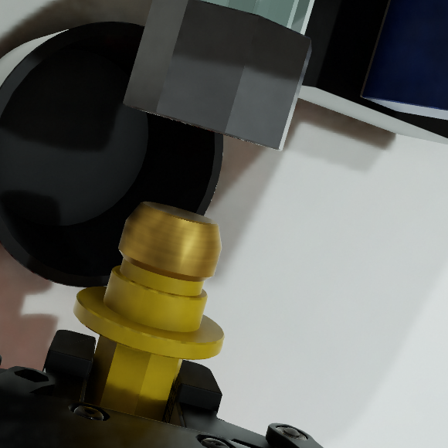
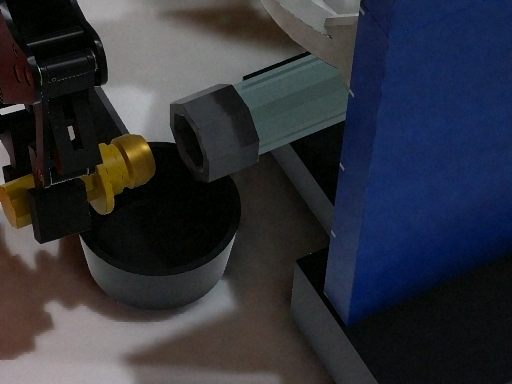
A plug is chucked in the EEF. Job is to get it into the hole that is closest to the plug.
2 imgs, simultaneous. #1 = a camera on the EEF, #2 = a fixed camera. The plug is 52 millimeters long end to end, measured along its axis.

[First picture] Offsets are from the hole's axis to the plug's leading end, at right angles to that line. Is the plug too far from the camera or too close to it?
Too close to the camera, by 1.8 mm.
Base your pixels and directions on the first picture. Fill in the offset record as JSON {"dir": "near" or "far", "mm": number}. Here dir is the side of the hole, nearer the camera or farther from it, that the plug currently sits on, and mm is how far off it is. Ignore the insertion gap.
{"dir": "near", "mm": 1.8}
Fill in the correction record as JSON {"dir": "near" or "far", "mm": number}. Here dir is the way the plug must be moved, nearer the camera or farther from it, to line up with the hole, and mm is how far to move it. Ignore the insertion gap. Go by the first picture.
{"dir": "far", "mm": 1.8}
